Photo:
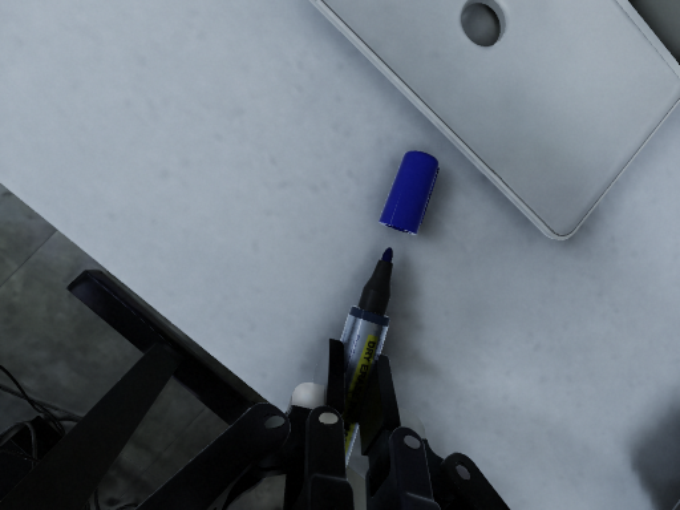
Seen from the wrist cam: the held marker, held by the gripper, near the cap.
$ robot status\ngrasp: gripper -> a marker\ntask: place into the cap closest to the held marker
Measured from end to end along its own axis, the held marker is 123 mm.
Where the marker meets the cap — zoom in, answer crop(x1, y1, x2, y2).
crop(330, 160, 470, 300)
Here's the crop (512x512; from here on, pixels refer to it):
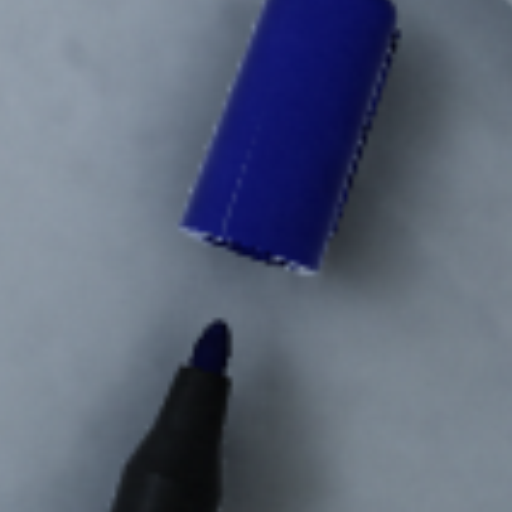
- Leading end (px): (221, 319)
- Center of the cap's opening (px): (246, 251)
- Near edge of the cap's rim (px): (248, 247)
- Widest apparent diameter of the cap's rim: 109 px
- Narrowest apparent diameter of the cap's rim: 8 px
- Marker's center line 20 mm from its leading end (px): (175, 472)
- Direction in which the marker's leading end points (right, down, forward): [0.30, -0.95, 0.09]
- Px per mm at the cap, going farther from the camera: 0.6
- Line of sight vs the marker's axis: 82 degrees
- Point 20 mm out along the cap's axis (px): (194, 401)
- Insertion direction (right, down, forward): [0.32, -0.95, -0.05]
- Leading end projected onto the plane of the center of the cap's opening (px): (245, 250)
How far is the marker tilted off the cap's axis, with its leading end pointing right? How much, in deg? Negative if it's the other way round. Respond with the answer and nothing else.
-2
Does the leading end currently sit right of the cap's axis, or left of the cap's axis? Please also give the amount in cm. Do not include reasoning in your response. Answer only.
Left, 0.01 cm
